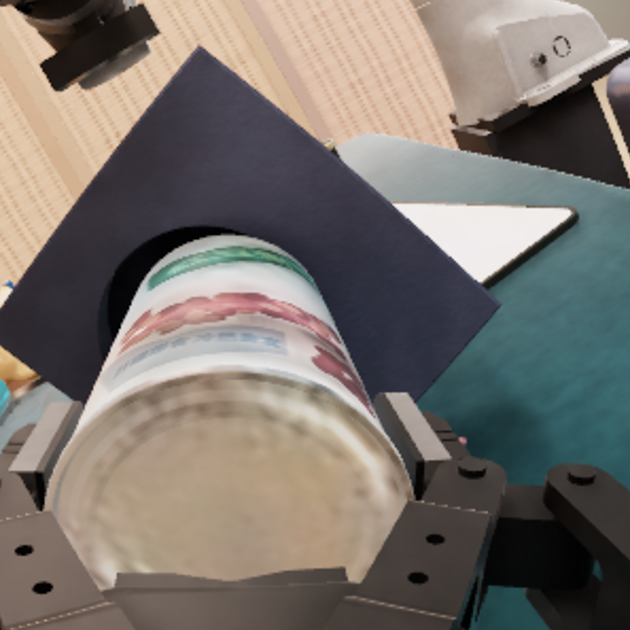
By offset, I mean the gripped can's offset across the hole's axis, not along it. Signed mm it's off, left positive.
-8.2 mm

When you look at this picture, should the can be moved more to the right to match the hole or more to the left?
left
